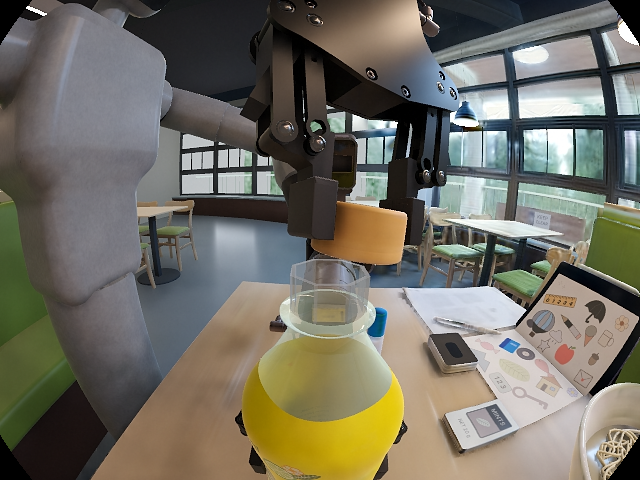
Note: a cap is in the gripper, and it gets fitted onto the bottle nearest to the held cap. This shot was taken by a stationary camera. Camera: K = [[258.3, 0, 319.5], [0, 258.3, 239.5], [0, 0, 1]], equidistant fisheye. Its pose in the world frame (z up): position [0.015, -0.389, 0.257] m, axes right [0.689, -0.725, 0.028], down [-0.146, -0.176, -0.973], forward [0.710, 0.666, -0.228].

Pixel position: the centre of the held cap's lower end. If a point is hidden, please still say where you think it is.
(355, 252)

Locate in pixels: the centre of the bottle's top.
(329, 270)

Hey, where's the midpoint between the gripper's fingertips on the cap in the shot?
(360, 231)

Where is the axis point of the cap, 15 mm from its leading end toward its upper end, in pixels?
(362, 209)

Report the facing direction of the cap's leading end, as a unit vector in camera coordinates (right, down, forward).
[-0.15, 0.98, 0.15]

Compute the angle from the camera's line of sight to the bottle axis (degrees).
70 deg

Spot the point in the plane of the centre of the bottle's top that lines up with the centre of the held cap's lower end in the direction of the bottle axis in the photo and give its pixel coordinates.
(355, 262)

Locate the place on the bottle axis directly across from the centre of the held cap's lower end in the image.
(329, 259)

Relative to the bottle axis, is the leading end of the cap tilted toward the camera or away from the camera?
Toward

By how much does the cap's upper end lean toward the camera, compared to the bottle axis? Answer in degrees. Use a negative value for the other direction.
-5

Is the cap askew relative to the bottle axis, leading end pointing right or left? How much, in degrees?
Left, 6 deg

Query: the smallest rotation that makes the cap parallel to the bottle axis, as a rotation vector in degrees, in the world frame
[-2, -8, 0]

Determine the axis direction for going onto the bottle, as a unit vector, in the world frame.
[0.00, 0.00, -1.00]

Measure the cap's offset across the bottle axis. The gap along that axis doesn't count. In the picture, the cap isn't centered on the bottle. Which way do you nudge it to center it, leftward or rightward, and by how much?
Leftward, 8 mm

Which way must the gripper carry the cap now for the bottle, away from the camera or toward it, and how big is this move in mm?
Toward the camera, 9 mm.

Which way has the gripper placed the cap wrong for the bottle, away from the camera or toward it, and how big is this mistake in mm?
Away from the camera, 9 mm.
